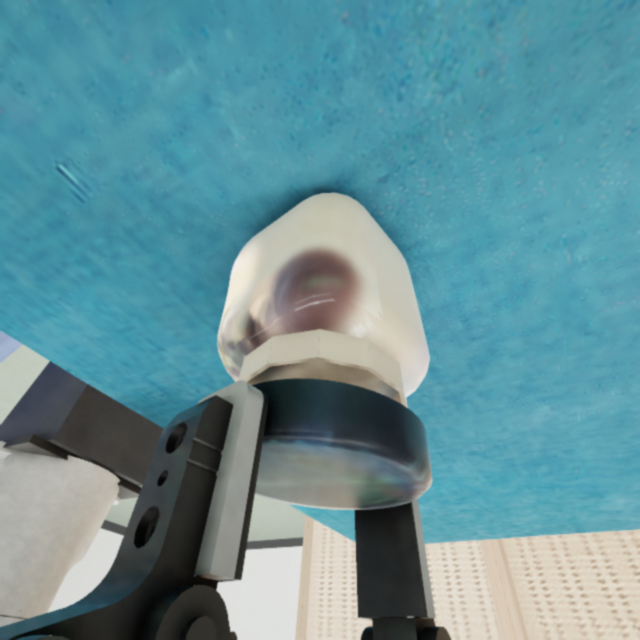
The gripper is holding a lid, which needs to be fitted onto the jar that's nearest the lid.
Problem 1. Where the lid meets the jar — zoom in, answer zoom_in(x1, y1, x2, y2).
zoom_in(160, 220, 520, 580)
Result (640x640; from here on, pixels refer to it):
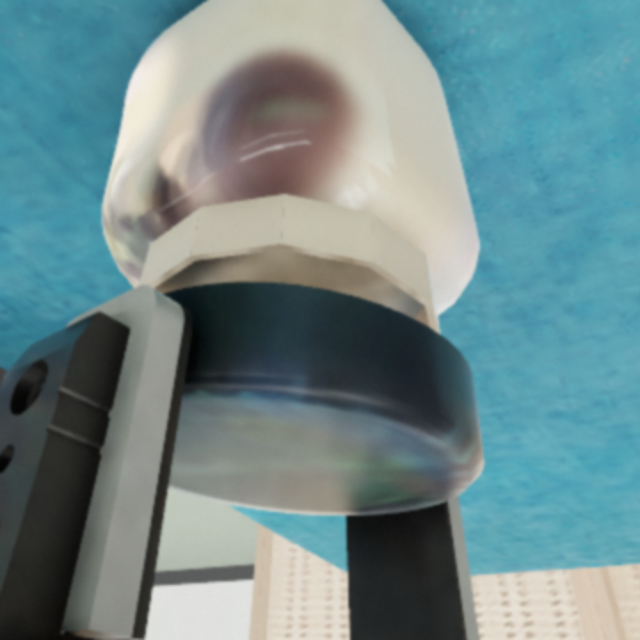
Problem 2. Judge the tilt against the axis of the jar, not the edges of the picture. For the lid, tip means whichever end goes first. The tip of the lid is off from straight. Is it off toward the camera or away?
toward
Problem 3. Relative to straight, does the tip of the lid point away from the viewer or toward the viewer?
toward
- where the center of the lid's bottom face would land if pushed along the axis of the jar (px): (283, 327)
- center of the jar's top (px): (285, 342)
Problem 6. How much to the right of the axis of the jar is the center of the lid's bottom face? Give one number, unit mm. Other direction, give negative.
-0.5
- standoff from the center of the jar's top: 11.0 mm
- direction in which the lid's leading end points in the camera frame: [0.11, -0.75, 0.65]
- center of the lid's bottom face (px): (279, 381)
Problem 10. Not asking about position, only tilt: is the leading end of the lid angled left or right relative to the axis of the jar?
right
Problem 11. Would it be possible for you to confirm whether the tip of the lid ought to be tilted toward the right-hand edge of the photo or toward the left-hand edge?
It ought to be tilted toward the left-hand edge.
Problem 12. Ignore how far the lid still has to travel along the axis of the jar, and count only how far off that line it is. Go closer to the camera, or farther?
Farther.
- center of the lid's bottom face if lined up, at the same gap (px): (281, 395)
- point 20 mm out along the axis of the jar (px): (278, 444)
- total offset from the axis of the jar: 5.3 mm
